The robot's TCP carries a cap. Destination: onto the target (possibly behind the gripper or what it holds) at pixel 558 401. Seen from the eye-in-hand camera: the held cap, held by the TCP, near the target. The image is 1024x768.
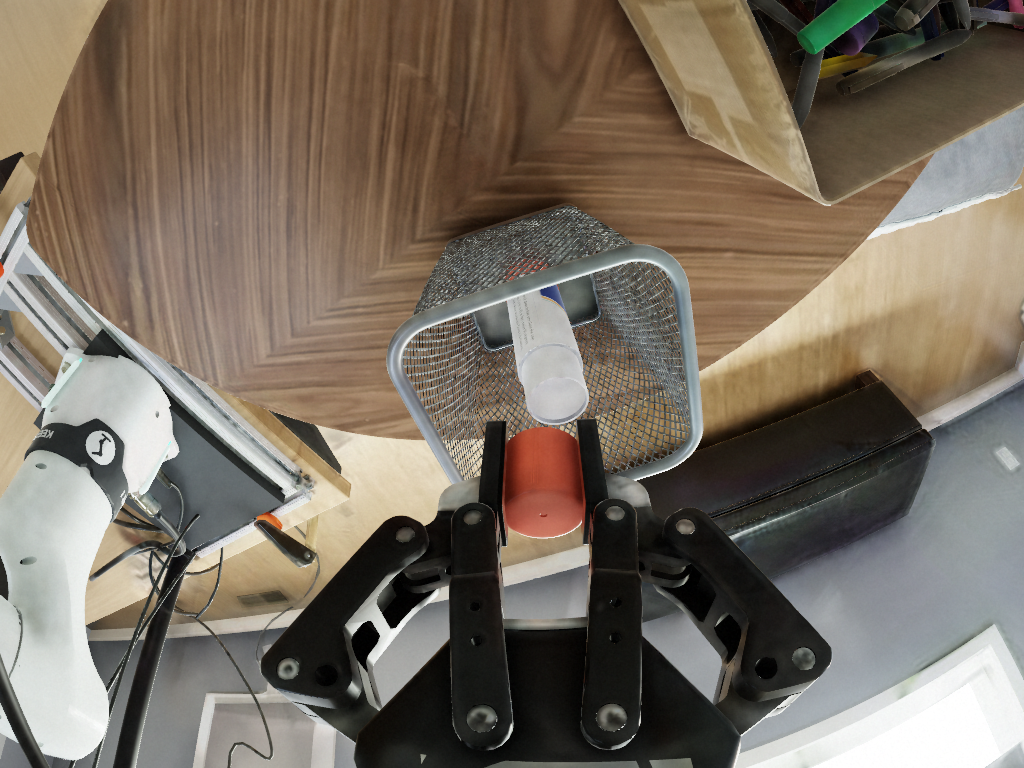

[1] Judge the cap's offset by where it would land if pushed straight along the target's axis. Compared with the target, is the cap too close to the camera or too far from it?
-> Too far
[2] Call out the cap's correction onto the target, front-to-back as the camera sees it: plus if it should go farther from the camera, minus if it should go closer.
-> -4 mm
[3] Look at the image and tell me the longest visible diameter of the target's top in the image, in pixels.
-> 63
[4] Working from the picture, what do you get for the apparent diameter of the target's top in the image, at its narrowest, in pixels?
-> 47
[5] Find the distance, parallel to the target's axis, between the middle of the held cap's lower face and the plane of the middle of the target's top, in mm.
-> 20 mm
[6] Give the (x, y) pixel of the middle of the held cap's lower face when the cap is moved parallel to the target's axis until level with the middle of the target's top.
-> [535, 415]
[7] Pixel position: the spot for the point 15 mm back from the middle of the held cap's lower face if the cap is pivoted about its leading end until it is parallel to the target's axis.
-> [548, 488]
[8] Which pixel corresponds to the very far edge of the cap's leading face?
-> [548, 480]
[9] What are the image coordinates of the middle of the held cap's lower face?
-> [542, 455]
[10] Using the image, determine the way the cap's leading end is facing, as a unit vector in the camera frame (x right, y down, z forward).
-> [0.03, -0.62, 0.79]
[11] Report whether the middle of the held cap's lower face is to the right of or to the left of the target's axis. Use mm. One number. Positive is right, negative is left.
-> -9
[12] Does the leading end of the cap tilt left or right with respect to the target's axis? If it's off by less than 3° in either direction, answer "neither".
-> right
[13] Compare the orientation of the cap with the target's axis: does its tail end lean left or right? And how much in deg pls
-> 6° left
